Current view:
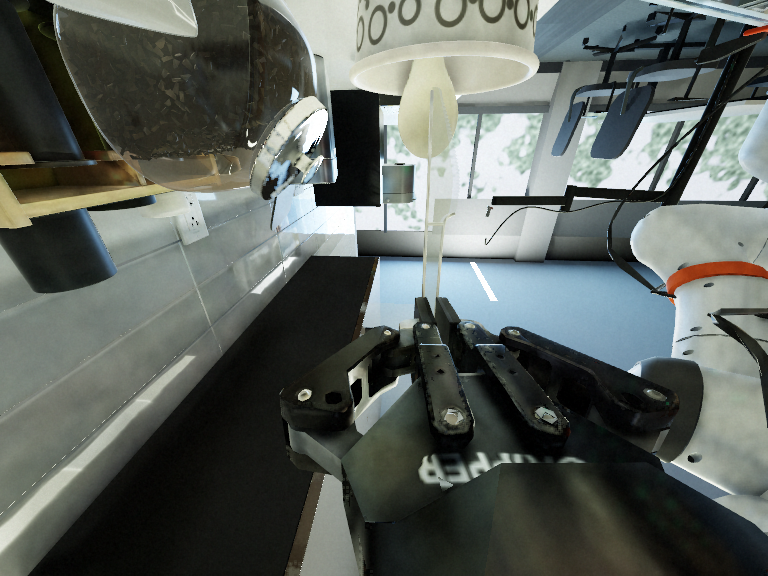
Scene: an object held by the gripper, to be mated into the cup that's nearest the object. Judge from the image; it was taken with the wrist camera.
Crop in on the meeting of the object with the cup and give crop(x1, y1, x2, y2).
crop(350, 0, 630, 280)
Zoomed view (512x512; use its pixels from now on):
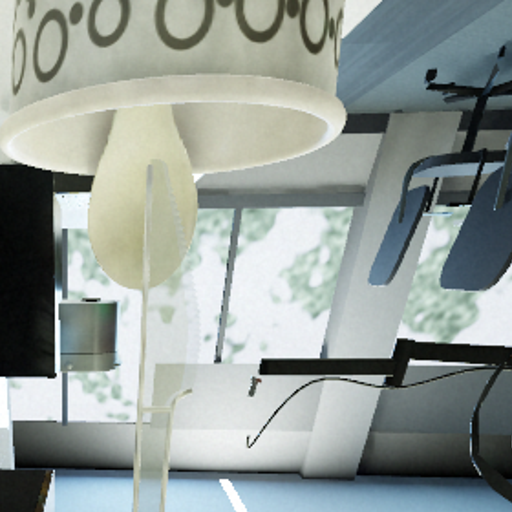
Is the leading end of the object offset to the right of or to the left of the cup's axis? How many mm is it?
left, 0.1 mm
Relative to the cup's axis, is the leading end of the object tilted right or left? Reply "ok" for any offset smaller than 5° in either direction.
ok
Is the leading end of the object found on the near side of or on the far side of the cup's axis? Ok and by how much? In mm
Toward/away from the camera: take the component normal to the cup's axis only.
Unclear from this view: somewhere between 3.0 mm to the near side and 8.0 mm to the far side. A closer look or another angle would help.
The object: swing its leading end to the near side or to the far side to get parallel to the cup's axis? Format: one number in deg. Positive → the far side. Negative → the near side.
-12
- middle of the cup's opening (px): (160, 148)
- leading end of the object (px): (159, 159)
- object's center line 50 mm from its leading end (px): (148, 346)
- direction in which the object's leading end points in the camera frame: [0.01, -0.96, -0.26]
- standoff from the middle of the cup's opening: 1.5 mm
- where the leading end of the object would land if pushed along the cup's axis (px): (159, 152)
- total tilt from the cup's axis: 13°
